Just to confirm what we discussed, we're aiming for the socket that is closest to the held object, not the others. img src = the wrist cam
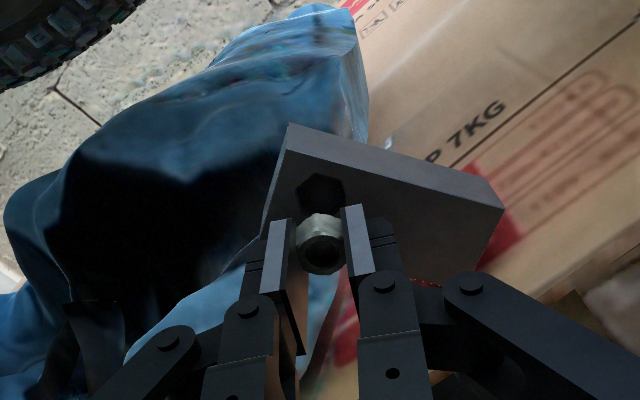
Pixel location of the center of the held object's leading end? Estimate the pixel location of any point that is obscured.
[321, 233]
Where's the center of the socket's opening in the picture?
[320, 197]
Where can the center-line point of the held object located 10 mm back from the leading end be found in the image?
[322, 253]
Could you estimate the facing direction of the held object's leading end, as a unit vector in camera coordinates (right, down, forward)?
[-0.03, -0.52, 0.85]
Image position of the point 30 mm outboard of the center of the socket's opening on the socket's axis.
[322, 241]
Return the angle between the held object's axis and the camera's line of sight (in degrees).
35
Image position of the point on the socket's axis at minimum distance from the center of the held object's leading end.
[322, 239]
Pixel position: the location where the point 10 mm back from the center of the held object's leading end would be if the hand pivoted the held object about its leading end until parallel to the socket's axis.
[322, 251]
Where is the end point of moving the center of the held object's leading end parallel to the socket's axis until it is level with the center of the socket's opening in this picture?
[320, 192]
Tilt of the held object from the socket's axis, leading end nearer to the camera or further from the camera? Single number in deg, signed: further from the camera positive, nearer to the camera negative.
-4
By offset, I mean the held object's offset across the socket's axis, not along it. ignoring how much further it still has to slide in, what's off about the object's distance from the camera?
it's too close
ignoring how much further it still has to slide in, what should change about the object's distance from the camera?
make it farther
